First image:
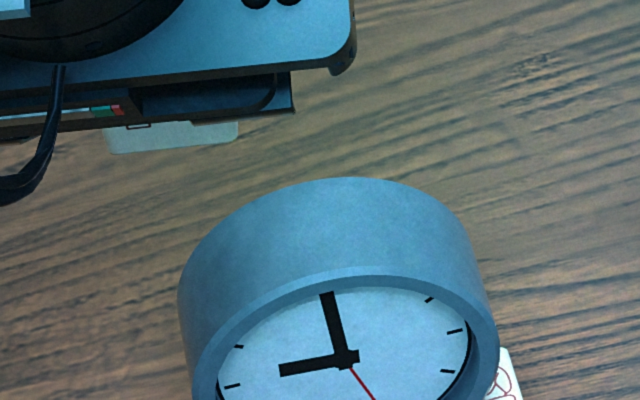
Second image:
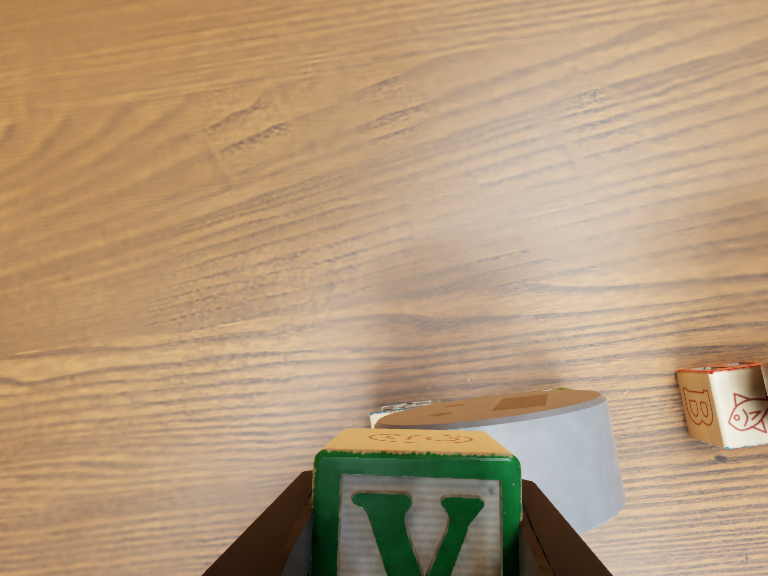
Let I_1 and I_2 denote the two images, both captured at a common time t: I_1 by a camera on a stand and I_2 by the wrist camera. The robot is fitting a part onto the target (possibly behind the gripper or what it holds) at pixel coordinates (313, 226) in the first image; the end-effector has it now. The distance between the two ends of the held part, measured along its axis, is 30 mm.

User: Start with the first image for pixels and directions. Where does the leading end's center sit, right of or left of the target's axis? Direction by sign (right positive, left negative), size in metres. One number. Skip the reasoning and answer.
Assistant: -0.025
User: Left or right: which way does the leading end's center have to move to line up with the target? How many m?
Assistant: 0.025 m right
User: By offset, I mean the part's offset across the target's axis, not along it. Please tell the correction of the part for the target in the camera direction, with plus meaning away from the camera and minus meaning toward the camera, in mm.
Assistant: -8 mm
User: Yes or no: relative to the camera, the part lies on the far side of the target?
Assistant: Yes
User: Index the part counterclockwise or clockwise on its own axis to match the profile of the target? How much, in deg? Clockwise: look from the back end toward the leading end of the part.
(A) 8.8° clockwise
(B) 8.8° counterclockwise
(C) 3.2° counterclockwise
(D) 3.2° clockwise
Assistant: B
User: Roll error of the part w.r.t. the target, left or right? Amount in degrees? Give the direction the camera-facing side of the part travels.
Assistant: 8.8° left
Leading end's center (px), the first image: x=174, y=106
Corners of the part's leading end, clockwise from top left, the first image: x=113, y=70, x=239, y=55, x=238, y=143, x=107, y=158
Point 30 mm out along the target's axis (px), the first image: x=294, y=136
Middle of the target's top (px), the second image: x=513, y=482
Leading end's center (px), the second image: x=414, y=508
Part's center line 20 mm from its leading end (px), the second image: x=415, y=540
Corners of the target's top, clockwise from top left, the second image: x=470, y=424, x=535, y=415, x=557, y=541, x=490, y=550
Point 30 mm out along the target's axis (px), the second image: x=538, y=514
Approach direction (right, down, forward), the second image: [0.06, 0.13, 0.99]
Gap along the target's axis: 0.041 m
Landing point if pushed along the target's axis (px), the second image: x=415, y=466
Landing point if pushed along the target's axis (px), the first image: x=207, y=228
